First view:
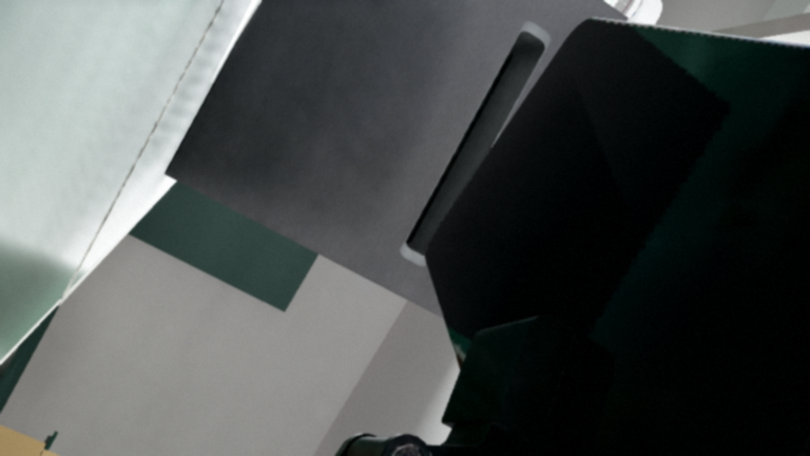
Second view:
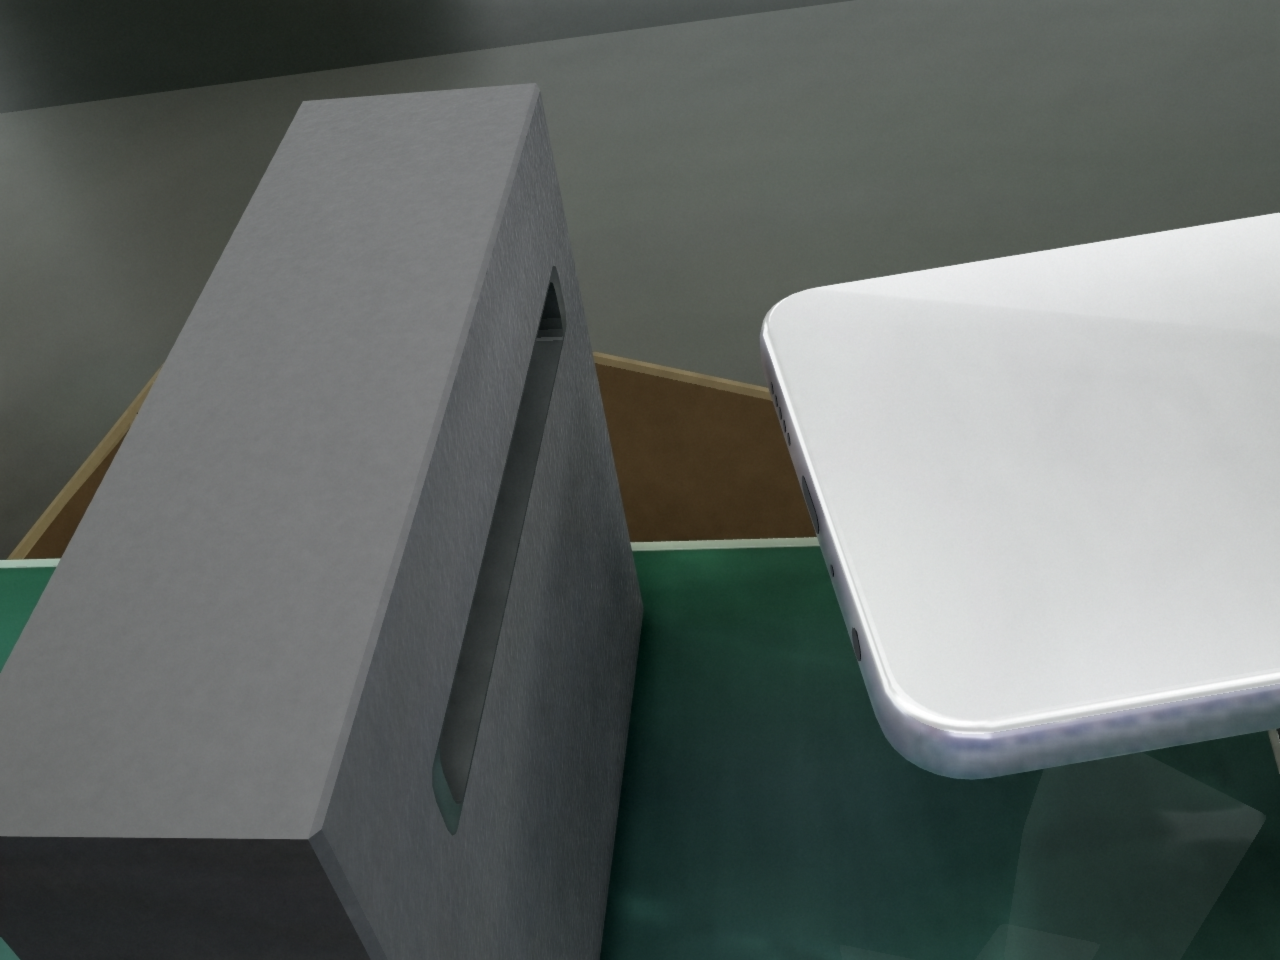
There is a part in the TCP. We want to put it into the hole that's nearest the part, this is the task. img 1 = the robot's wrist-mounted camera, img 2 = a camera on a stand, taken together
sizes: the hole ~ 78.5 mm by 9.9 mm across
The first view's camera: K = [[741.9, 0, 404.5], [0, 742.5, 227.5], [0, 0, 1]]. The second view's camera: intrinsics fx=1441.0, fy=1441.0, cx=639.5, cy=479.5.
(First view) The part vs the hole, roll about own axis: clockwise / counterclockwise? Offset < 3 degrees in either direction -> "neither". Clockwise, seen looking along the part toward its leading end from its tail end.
neither
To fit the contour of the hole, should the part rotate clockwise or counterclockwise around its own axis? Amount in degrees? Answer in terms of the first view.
Counterclockwise, 2 degrees
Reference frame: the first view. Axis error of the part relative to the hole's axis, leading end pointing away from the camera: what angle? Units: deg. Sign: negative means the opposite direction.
+7
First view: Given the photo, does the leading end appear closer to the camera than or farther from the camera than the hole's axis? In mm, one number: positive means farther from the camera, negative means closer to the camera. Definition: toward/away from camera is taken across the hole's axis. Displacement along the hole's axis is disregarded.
-2.1
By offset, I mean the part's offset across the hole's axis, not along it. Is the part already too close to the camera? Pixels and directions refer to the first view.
Yes
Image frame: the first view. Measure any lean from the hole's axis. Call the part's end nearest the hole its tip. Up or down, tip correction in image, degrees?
Down 11°
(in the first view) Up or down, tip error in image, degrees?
Up 11°
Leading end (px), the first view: (509, 145)
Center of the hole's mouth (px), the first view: (475, 144)
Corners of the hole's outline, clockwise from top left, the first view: (522, 28), (547, 44), (429, 259), (403, 245)
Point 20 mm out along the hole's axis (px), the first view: (497, 146)
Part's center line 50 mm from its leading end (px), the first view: (562, 194)
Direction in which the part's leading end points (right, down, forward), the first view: [-0.09, -0.31, 0.95]
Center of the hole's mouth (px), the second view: (512, 505)
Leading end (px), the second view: (809, 506)
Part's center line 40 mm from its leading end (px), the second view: (1150, 450)
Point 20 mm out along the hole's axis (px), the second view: (680, 500)
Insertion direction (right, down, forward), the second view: [-0.99, 0.03, 0.16]
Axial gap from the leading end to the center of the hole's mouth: 34.7 mm
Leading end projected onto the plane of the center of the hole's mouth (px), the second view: (516, 515)
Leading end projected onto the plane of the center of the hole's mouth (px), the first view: (469, 142)
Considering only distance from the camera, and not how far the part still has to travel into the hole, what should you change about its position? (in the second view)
Move it closer to the camera
